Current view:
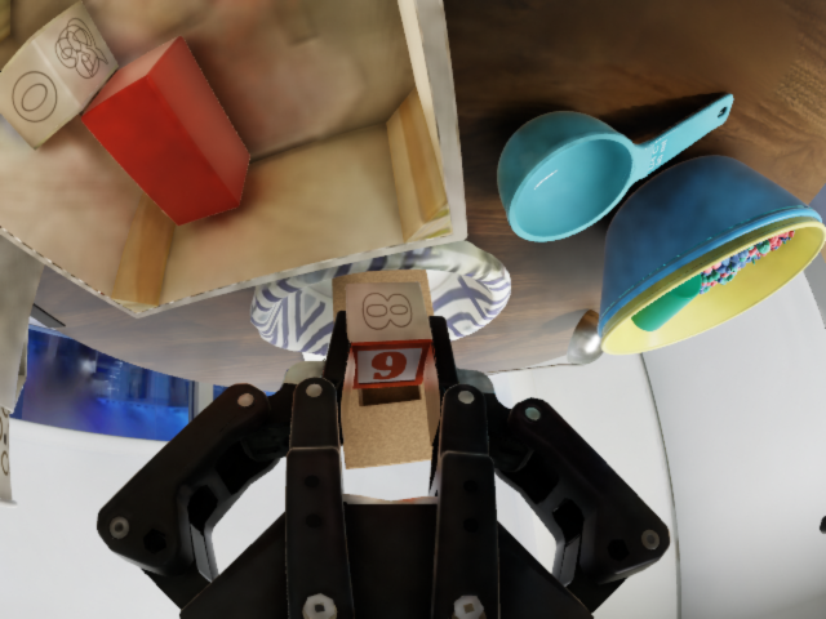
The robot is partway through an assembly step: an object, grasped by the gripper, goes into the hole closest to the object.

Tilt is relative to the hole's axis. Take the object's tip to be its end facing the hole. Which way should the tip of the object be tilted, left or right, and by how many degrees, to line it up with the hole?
Right, 7 degrees
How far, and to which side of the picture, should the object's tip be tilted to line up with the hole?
7° to the right
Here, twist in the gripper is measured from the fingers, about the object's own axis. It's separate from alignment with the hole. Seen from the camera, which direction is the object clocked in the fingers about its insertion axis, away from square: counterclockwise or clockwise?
counterclockwise
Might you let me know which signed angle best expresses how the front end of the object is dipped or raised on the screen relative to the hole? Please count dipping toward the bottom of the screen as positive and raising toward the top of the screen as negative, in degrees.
+18°
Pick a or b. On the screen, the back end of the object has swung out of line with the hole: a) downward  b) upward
b
